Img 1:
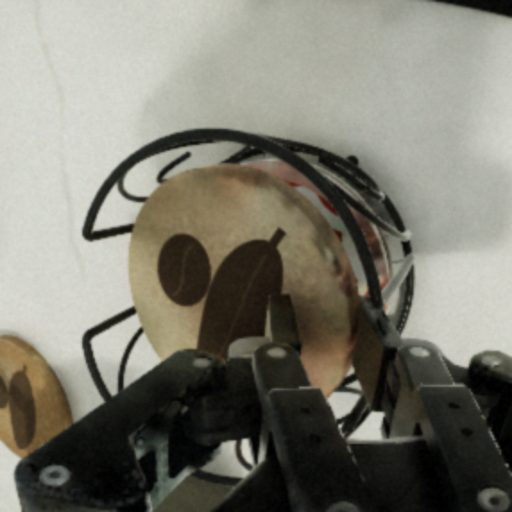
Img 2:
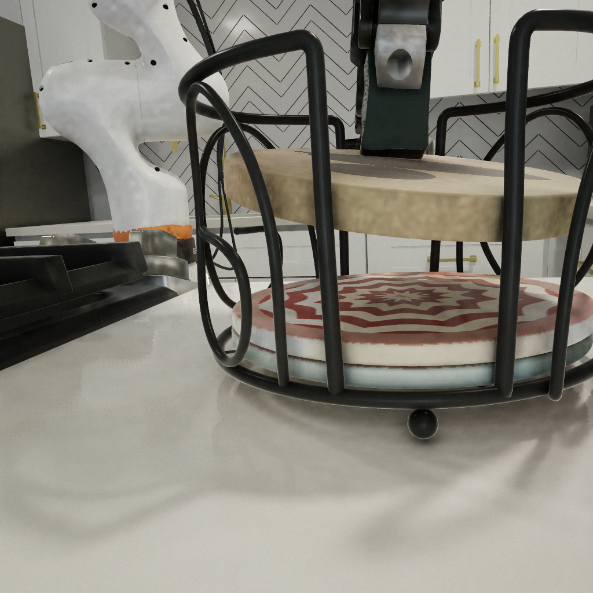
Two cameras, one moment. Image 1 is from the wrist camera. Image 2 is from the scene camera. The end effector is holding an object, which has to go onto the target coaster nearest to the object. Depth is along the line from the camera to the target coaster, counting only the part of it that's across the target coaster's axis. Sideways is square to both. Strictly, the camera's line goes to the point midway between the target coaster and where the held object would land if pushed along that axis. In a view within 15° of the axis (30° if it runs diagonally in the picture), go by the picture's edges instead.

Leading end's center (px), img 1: x=238, y=296
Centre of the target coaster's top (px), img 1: x=268, y=281
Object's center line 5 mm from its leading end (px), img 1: x=230, y=300
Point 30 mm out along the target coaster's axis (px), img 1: x=236, y=300
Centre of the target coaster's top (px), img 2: x=402, y=296
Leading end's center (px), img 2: x=397, y=198
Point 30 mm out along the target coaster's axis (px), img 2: x=400, y=194
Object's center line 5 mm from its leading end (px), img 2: x=399, y=181
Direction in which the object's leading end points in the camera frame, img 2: [-0.06, 0.94, 0.35]
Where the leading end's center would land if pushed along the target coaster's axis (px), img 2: x=398, y=296
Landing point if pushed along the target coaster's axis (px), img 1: x=267, y=279
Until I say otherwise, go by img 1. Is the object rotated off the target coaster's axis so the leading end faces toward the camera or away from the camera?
Toward
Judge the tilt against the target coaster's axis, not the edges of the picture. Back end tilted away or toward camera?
away
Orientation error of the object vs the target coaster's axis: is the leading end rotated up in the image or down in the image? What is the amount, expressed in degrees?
0 deg
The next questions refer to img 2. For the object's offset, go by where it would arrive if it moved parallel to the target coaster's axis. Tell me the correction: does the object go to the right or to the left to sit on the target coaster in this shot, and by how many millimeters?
To the right, 1 millimeter
